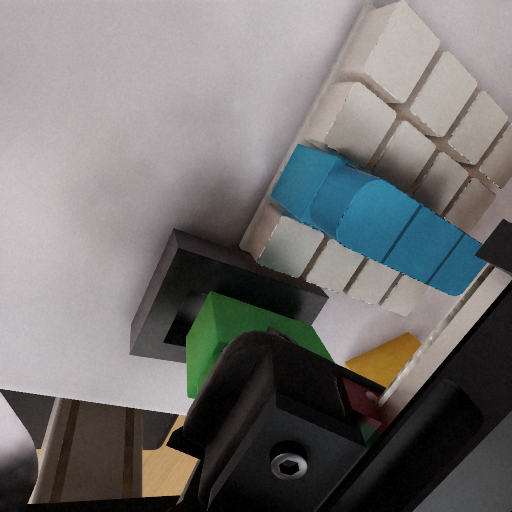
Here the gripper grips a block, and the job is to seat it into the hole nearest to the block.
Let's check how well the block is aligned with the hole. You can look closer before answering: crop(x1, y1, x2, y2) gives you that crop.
crop(80, 160, 370, 450)
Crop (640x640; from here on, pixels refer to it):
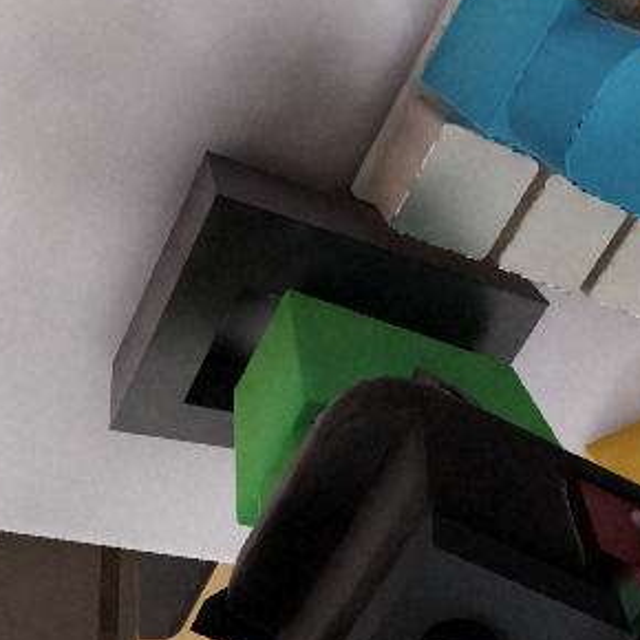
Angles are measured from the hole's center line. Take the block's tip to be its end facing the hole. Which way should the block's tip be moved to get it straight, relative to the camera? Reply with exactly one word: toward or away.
toward
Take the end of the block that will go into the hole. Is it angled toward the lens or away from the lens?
Away from the lens
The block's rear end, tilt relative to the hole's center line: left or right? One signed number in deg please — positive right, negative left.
-4
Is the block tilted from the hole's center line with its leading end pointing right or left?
right
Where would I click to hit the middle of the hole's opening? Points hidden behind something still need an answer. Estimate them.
[337, 374]
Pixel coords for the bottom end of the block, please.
[379, 379]
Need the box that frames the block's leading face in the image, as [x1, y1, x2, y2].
[232, 287, 513, 454]
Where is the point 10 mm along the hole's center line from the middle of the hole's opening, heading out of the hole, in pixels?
[348, 401]
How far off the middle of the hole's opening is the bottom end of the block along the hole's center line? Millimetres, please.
7.5 mm
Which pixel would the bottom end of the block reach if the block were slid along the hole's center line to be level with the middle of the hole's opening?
[370, 359]
